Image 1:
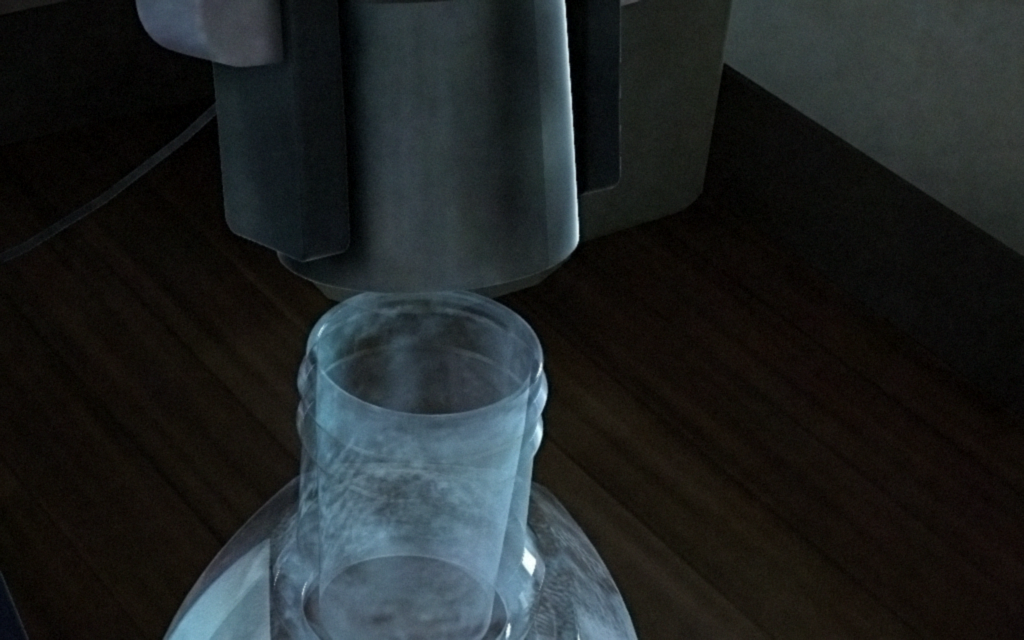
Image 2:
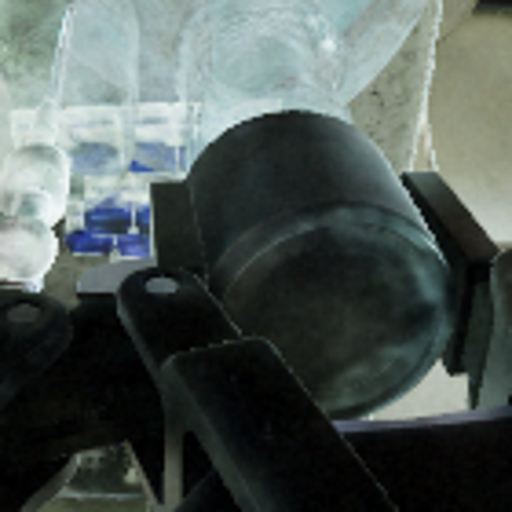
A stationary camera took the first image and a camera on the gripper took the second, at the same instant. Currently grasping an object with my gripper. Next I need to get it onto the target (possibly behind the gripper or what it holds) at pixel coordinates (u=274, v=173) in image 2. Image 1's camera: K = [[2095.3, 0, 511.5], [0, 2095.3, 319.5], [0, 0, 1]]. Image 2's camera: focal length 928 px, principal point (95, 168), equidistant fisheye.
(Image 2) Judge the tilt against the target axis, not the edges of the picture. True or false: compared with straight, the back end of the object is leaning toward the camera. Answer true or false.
true
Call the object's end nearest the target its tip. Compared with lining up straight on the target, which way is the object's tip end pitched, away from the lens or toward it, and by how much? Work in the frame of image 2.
Away from the lens, 15.1°
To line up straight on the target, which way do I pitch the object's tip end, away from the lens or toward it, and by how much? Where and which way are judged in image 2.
Toward the lens, 15.1°
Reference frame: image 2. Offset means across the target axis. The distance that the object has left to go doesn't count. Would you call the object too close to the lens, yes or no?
Yes
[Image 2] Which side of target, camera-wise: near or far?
Near.
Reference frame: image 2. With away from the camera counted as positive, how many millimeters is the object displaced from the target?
-2.6 mm
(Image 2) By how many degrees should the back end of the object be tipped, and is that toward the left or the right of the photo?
5.8°, toward the left.
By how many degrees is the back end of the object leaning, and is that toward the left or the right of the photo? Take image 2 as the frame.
5.8°, toward the right.
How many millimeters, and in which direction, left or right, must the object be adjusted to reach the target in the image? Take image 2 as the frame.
1.7 mm, left
